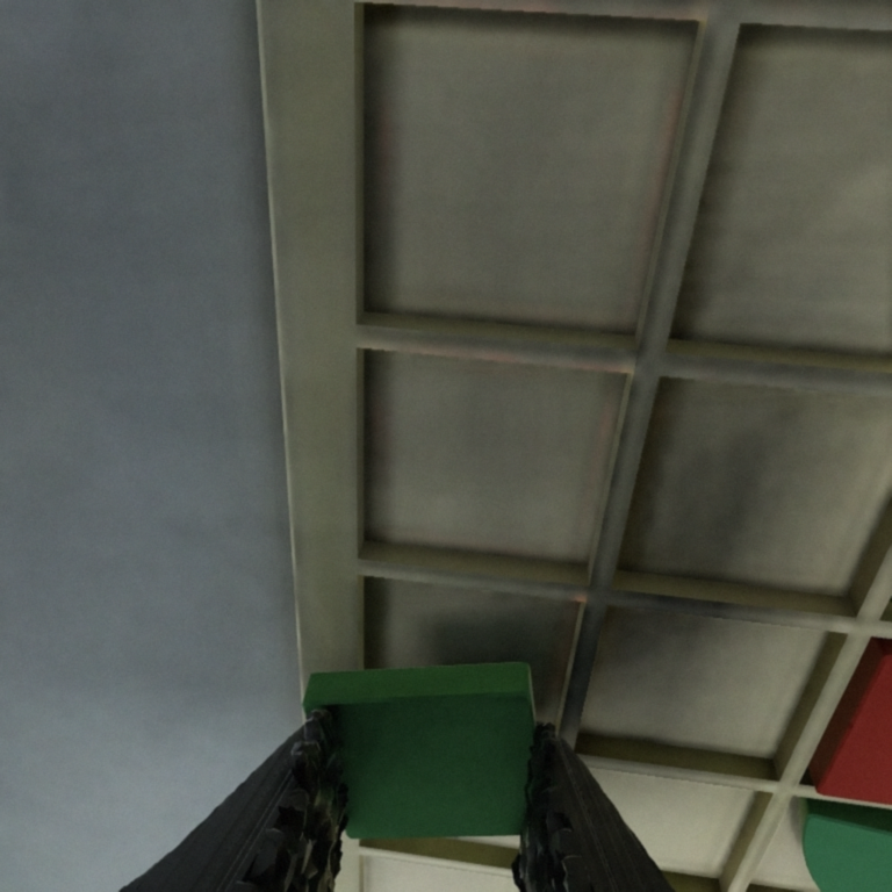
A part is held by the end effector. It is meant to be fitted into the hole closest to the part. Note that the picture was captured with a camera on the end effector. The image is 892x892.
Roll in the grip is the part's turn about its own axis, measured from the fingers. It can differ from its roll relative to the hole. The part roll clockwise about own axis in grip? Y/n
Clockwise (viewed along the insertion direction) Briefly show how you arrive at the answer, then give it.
Across its leading end, its midline runs from (332, 743) to (538, 735)
Square in the fingers, that would run from (330, 730) to (537, 748)
So it's rolled about 11° counterclockwise
=> no
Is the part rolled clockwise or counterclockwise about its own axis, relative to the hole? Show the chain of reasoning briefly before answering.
Across its leading end, its midline runs from (332, 743) to (538, 735)
Matched to the hole, that would run from (330, 730) to (537, 749)
So it's rolled about 11° counterclockwise
=> counterclockwise
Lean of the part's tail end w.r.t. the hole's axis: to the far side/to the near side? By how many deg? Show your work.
Leading end at (433, 739)
10 mm back along its center line: (426, 814)
If it were straight, that would be at (421, 814)
The difference has a component of 0.7 px to the near side
At about 5.26 px/mm, that's 0.7 / 5.26 = 0.1 mm
Its tail end leans asin(0.1 / 10) = 1° that way, so its leading end points to the far side
=> near side, 1°
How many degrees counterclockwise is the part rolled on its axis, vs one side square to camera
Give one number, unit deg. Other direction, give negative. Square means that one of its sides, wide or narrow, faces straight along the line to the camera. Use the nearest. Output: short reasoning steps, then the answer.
Across its leading end, its midline runs from (332, 743) to (538, 735)
Square to the camera, that would run from (330, 728) to (537, 750)
So it's rolled about 12° counterclockwise
=> 12
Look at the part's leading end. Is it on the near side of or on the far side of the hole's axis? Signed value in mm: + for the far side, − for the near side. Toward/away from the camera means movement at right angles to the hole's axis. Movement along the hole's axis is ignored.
5.6
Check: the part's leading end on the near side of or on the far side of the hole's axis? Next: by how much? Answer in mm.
far side, 5.6 mm
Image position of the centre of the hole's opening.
(462, 668)
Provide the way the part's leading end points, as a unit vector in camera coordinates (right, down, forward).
[0.07, -0.51, 0.86]
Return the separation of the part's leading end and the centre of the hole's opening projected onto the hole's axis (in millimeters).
7.0 mm
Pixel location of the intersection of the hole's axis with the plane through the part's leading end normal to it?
(456, 712)
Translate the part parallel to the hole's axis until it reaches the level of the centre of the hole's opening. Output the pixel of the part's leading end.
(441, 694)
